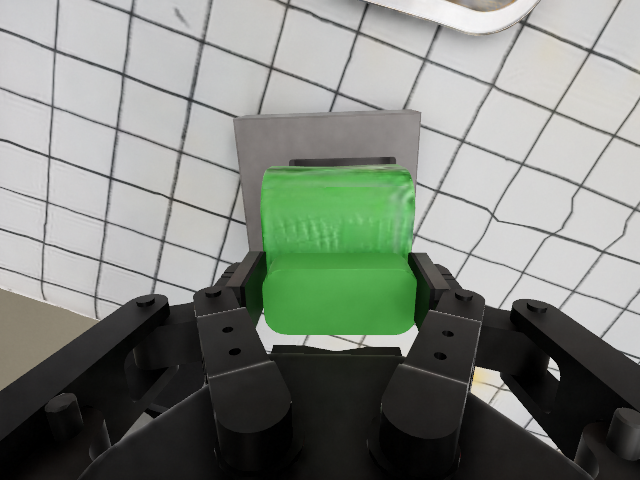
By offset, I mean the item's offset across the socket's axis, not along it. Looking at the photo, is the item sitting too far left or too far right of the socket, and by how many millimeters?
Too far left, 4.7 mm

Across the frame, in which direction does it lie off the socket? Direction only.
left

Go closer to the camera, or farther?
Farther.

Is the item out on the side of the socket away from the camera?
No

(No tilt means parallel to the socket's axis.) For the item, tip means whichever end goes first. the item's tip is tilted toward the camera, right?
no
